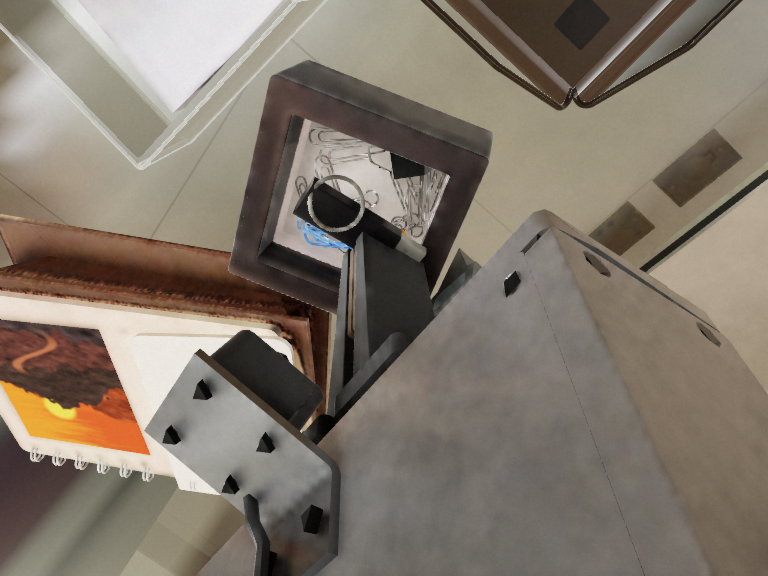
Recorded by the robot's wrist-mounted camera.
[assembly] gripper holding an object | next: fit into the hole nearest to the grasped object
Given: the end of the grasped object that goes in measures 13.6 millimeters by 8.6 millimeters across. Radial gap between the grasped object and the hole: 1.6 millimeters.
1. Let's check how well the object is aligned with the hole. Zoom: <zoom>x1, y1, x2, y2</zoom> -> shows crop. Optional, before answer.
<zoom>280, 110, 520, 350</zoom>
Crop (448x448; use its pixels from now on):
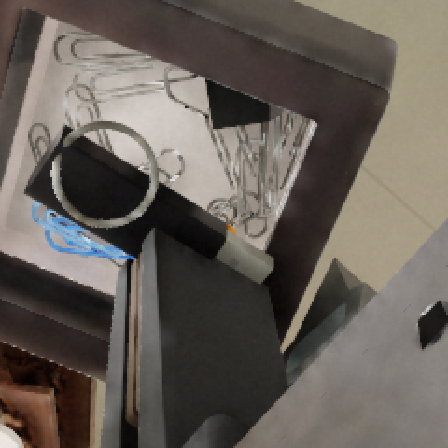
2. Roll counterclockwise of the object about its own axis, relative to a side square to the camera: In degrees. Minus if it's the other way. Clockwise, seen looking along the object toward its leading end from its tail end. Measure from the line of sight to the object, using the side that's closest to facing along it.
-28
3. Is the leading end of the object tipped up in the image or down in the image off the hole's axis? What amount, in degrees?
up, 10 degrees
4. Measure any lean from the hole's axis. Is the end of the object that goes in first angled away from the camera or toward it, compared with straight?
away
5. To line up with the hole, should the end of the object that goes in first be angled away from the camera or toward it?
toward
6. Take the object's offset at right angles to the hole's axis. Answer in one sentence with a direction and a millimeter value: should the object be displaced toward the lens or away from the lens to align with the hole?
It should be displaced 4 mm away from the lens.
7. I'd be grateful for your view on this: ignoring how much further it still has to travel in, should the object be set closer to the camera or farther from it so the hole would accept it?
farther
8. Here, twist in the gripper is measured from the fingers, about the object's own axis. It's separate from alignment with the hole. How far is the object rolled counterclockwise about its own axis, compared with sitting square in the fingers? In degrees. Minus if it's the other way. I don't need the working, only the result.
-1
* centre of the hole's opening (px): (315, 338)
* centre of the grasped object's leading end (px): (255, 284)
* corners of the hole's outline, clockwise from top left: (291, 349), (347, 299), (342, 326), (283, 378)
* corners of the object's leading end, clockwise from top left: (273, 256), (273, 269), (237, 311), (237, 298)
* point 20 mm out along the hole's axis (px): (241, 273)
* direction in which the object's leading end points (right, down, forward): [0.83, 0.47, 0.30]
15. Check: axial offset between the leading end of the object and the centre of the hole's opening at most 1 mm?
no
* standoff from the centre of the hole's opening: 17 mm
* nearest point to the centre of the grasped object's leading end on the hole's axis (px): (251, 282)
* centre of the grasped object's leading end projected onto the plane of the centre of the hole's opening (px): (320, 341)
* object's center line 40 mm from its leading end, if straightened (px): (97, 146)
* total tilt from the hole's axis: 13 degrees
